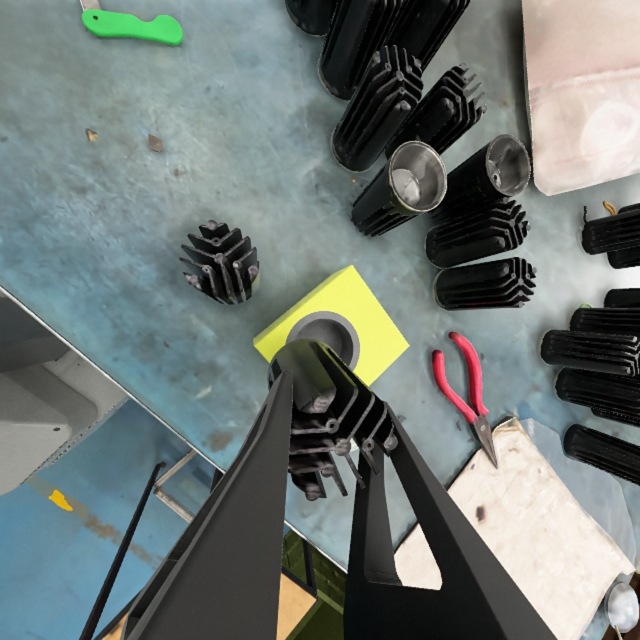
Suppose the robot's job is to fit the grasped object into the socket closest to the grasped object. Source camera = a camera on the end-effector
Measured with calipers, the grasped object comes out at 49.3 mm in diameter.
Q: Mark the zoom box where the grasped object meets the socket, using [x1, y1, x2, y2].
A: [170, 250, 380, 460]
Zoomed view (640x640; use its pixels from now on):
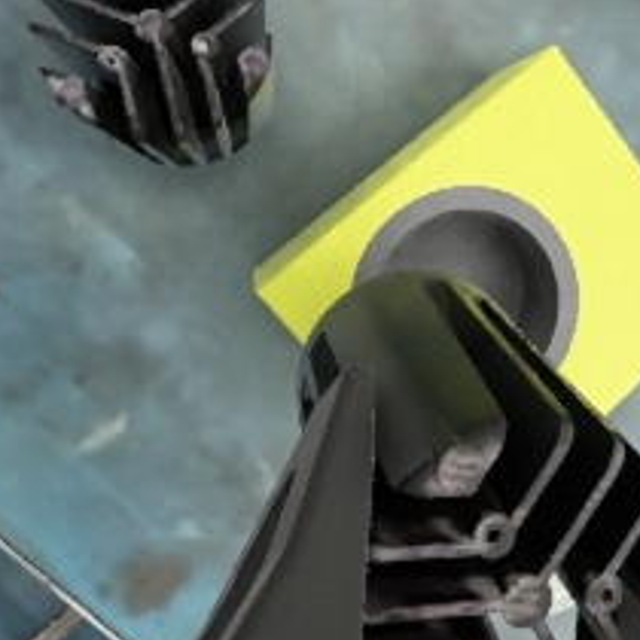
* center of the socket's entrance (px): (469, 306)
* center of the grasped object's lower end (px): (411, 380)
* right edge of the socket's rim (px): (559, 301)
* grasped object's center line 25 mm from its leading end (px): (436, 428)
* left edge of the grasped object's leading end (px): (294, 387)
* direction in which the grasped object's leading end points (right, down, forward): [-0.24, -0.13, 0.96]
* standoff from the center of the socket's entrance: 25.8 mm
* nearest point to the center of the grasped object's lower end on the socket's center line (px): (503, 323)
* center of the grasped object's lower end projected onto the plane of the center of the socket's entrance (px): (388, 355)
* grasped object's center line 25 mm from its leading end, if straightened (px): (441, 414)
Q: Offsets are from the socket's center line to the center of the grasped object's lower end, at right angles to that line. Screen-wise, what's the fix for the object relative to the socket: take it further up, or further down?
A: Take it further up on the screen.
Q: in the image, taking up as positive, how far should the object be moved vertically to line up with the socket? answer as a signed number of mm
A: +11.4 mm
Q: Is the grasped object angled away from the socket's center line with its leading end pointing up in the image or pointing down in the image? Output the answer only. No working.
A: up
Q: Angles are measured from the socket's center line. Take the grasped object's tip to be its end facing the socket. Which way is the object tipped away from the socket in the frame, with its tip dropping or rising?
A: rising
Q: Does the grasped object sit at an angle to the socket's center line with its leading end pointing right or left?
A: right
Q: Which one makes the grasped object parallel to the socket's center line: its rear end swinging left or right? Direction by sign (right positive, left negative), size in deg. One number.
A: 2
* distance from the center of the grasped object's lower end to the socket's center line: 24.1 mm
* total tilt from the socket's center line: 6 deg
